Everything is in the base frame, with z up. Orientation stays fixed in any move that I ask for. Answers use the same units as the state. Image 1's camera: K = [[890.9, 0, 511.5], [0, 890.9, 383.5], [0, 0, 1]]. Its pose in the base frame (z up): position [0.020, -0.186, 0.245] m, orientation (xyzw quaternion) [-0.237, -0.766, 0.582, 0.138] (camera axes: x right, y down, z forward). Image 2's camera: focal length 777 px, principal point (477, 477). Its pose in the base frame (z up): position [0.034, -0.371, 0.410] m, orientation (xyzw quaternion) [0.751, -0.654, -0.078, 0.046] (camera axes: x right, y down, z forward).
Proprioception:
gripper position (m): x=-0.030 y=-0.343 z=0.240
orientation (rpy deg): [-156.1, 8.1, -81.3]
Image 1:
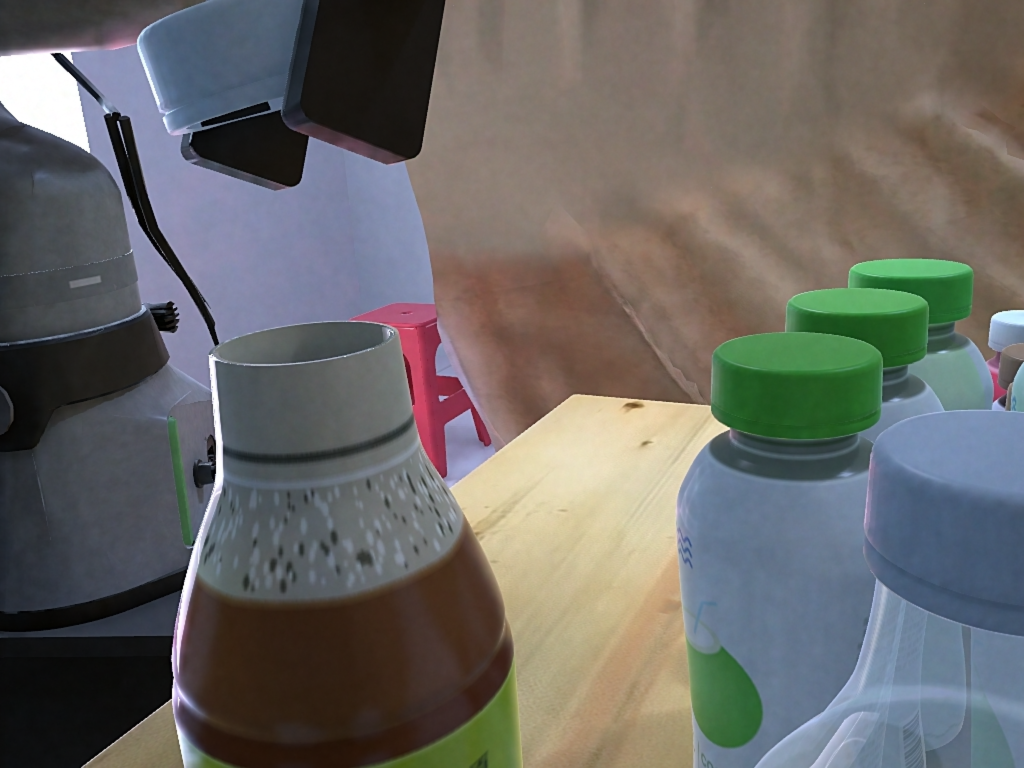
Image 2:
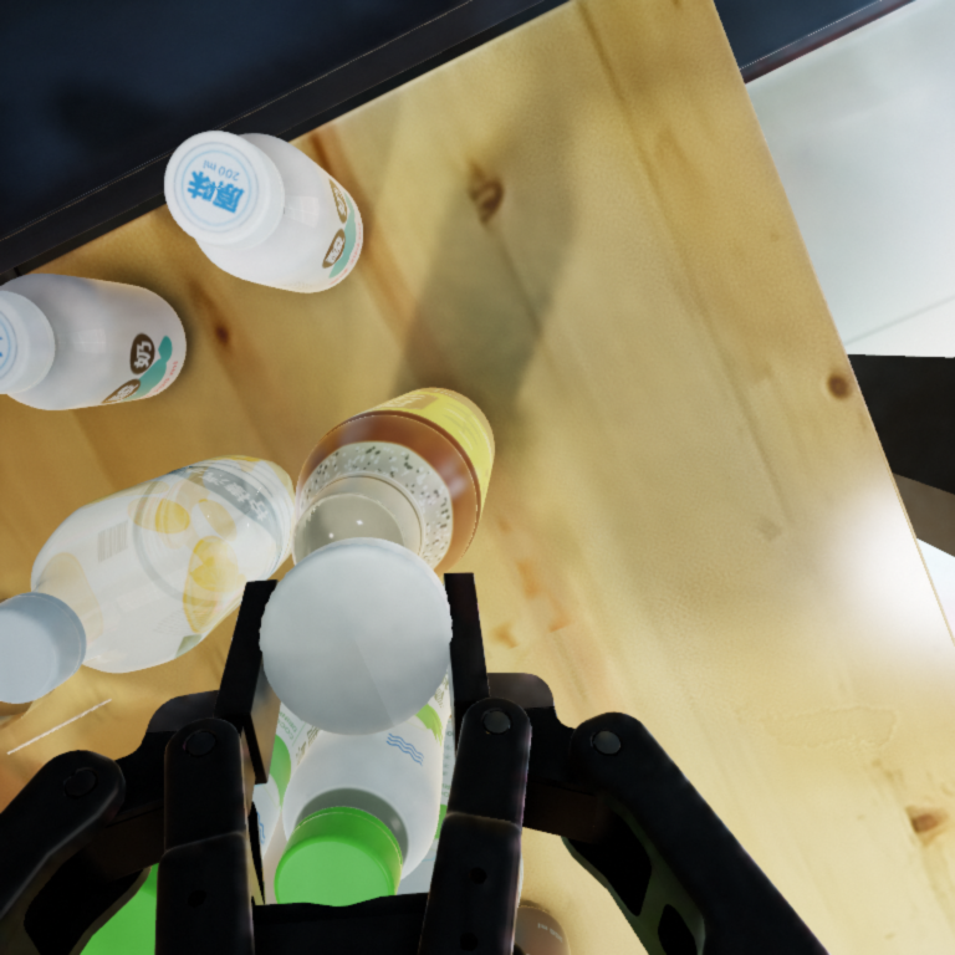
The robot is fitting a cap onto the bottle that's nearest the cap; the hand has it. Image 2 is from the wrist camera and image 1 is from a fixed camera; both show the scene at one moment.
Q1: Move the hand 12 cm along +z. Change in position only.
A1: x=0.000 y=0.000 z=0.120

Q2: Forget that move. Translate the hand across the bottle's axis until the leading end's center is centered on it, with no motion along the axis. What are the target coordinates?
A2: x=-0.025 y=-0.331 z=0.240
